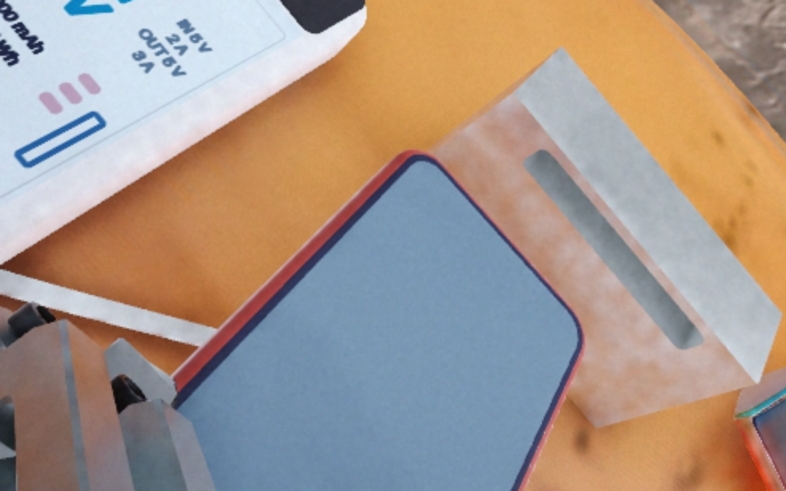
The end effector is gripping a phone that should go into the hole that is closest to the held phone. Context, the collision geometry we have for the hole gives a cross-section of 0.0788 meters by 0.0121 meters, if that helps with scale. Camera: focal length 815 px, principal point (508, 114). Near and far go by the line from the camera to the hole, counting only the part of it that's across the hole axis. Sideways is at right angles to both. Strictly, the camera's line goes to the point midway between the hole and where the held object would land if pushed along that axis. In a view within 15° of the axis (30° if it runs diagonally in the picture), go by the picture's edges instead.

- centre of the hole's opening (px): (613, 251)
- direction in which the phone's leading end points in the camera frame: [0.38, -0.44, 0.81]
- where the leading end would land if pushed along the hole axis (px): (535, 196)

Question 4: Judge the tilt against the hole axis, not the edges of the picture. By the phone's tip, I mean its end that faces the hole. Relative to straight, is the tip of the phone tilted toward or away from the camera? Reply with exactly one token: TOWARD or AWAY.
AWAY

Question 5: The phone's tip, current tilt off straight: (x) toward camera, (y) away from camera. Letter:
y

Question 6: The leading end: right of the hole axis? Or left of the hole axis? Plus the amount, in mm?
left, 29.4 mm

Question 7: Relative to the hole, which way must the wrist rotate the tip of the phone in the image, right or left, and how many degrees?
Right, 4.1 degrees

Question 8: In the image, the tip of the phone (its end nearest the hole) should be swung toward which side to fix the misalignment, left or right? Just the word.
right
